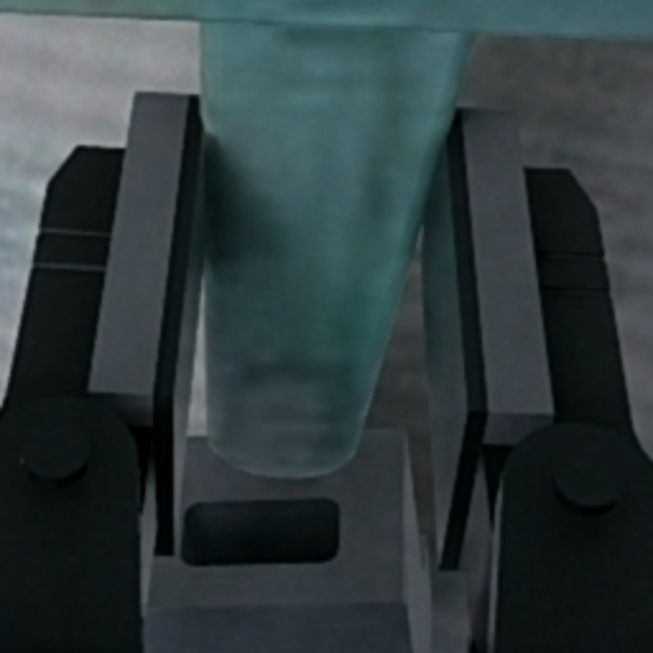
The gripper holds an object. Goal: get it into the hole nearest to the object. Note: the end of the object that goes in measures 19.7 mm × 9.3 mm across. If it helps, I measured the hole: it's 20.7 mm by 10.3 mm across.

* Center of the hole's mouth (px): (260, 531)
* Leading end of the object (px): (281, 448)
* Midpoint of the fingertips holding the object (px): (317, 218)
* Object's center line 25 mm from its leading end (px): (295, 336)
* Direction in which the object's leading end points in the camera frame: [-0.04, 0.64, 0.77]
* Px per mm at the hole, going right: 7.7
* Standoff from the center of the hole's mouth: 20.7 mm
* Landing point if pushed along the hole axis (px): (300, 555)
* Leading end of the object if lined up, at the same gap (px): (238, 425)
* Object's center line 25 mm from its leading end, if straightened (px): (253, 300)

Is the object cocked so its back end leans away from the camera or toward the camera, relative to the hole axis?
Toward

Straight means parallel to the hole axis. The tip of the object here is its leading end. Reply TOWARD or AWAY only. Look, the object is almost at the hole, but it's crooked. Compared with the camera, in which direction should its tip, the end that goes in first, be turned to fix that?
TOWARD

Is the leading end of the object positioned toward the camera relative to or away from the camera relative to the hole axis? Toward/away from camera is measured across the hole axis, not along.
Toward

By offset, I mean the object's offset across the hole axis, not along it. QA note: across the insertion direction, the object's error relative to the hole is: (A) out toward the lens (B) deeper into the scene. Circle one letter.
A
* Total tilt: 16 degrees
